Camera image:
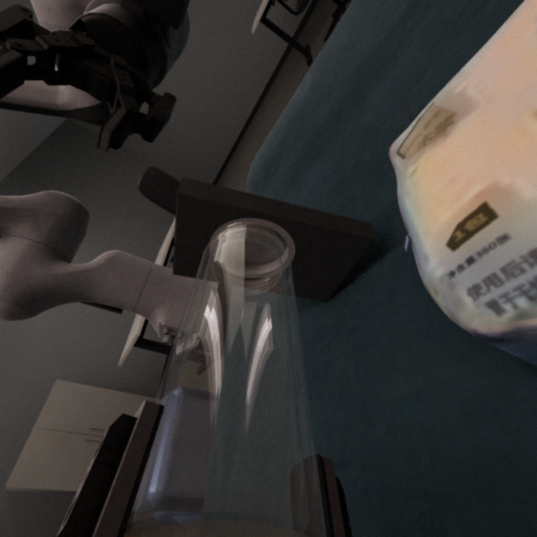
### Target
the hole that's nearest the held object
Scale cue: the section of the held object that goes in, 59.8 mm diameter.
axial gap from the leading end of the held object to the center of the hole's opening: 9 mm
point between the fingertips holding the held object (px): (235, 440)
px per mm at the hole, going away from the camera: 0.8
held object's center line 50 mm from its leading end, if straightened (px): (243, 305)
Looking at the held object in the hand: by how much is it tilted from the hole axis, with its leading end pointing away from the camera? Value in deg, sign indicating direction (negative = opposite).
16
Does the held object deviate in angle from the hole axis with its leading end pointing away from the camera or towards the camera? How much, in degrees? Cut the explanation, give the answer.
away, 16°
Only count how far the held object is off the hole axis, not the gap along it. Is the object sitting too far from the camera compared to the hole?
No
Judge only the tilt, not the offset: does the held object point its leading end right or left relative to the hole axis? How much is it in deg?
0°
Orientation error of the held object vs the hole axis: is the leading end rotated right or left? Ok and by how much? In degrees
0°
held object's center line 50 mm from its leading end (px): (244, 292)
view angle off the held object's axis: 31°
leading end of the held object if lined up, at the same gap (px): (251, 259)
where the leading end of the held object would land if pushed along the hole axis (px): (248, 245)
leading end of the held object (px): (248, 253)
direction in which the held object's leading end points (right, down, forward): [-0.01, -0.56, 0.83]
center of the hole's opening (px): (252, 251)
